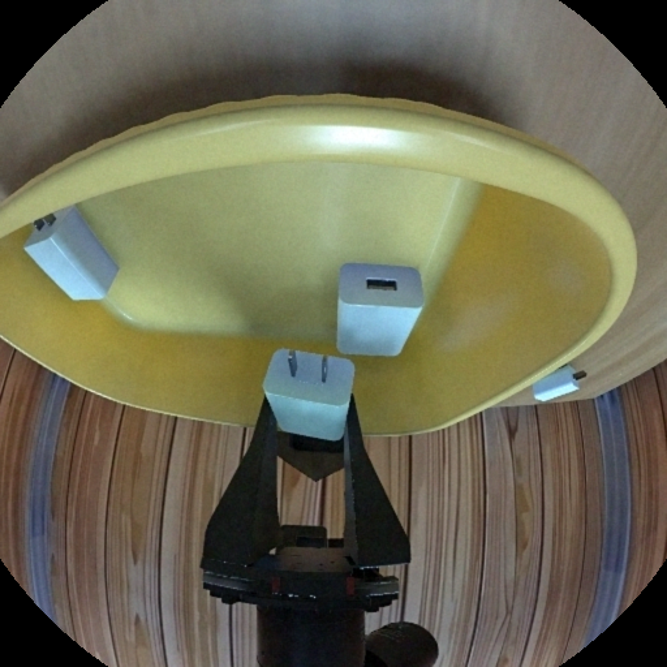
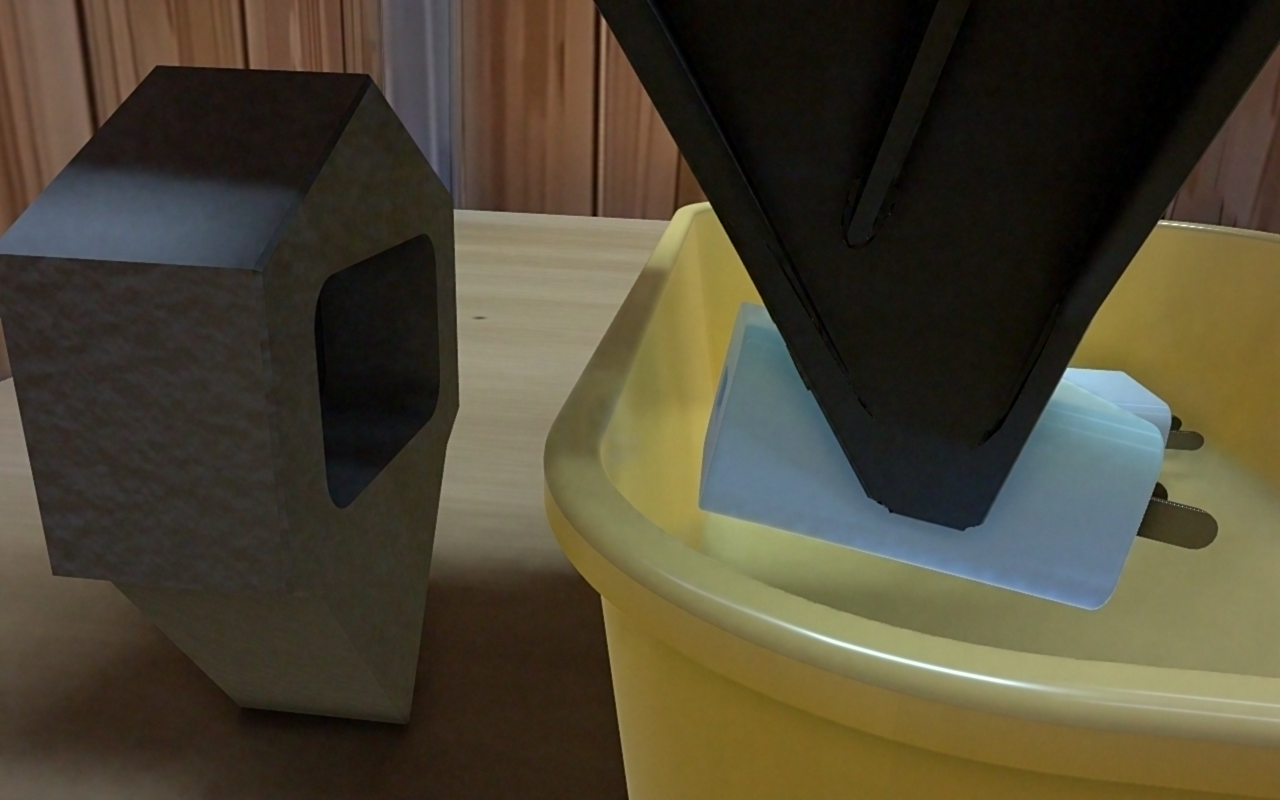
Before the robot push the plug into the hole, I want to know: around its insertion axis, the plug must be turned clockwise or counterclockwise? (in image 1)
Counterclockwise

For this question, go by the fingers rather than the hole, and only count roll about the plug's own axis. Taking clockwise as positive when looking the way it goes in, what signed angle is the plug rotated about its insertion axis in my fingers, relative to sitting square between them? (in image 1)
10.0°

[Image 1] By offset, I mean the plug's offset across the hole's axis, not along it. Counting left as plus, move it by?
-1 mm

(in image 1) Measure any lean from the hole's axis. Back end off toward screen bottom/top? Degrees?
Toward screen top, 10.3°

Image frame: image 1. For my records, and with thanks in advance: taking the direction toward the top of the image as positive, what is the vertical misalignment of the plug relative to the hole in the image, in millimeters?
+2 mm

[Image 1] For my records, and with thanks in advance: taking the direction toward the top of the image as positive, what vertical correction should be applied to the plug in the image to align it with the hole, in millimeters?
-2 mm
